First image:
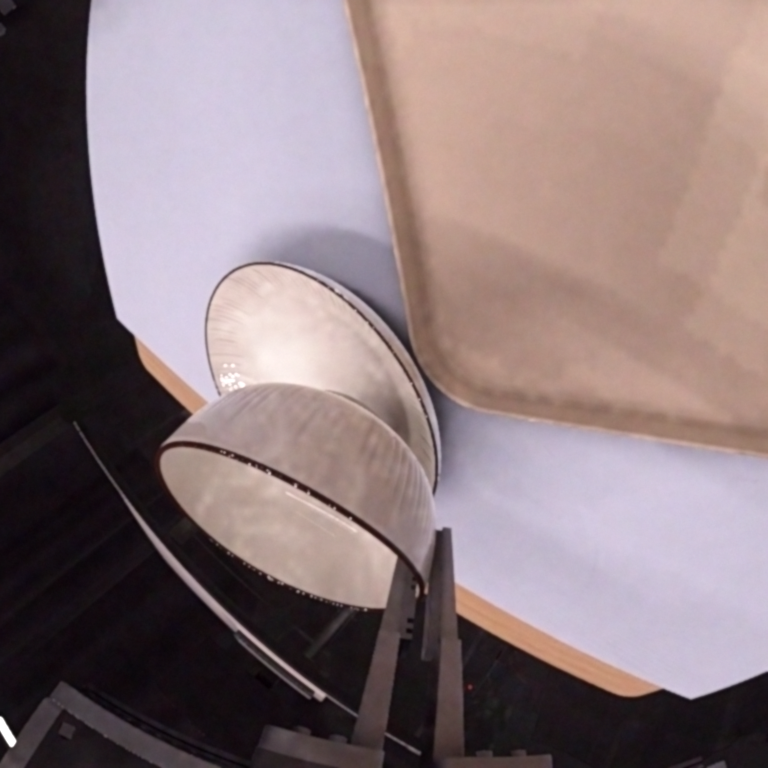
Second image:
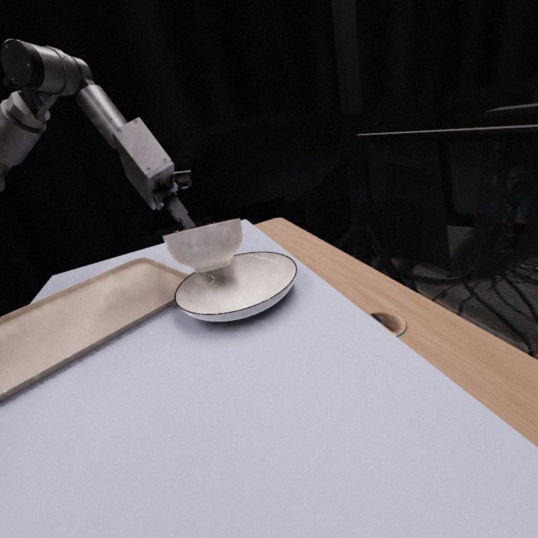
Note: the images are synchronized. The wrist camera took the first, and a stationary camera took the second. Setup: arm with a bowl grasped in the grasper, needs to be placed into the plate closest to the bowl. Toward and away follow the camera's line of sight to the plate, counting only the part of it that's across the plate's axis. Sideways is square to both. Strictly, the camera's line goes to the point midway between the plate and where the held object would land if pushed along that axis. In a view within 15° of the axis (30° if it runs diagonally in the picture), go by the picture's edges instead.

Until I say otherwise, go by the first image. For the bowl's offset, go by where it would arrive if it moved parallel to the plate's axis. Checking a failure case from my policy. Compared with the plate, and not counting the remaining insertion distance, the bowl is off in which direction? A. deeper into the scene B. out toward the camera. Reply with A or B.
B
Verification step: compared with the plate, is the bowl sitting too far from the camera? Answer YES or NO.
NO
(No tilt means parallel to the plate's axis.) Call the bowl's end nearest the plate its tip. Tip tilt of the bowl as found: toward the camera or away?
As found, the tip is tilted 5° away from the camera.
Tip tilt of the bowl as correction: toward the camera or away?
As correction, the tip should be tilted 5° toward the camera.
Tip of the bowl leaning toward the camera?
No
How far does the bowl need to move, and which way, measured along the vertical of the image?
20.9 mm toward the top
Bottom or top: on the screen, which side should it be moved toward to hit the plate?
top
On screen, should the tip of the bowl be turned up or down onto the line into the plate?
down
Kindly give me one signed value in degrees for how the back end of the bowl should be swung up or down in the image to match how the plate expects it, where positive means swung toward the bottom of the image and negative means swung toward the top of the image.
-15°
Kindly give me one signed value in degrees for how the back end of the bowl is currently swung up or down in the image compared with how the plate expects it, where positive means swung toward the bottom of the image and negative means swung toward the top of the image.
+15°
